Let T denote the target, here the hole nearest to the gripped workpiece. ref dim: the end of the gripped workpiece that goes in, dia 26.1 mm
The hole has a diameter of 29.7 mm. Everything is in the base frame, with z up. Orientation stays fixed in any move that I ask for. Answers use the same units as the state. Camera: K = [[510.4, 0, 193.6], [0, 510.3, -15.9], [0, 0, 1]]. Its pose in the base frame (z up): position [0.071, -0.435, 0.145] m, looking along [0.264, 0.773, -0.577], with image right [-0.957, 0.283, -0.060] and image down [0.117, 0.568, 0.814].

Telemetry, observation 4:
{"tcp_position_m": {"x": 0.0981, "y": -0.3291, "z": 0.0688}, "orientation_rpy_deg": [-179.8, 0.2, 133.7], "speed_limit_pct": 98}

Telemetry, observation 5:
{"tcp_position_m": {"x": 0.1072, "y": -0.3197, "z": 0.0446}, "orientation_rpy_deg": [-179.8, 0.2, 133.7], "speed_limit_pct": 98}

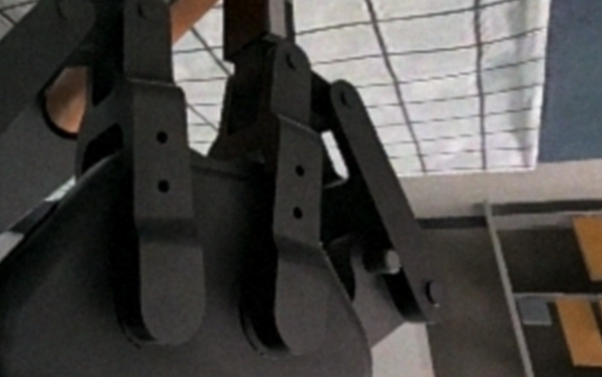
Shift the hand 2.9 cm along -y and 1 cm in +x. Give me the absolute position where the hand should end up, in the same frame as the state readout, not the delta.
{"x": 0.1172, "y": -0.3487, "z": 0.0446}
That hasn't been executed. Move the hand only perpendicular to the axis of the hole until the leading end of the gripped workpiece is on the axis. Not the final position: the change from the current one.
{"x": -0.0006, "y": 0.0006, "z": 0.0002}
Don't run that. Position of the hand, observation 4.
{"x": 0.0981, "y": -0.3291, "z": 0.0688}
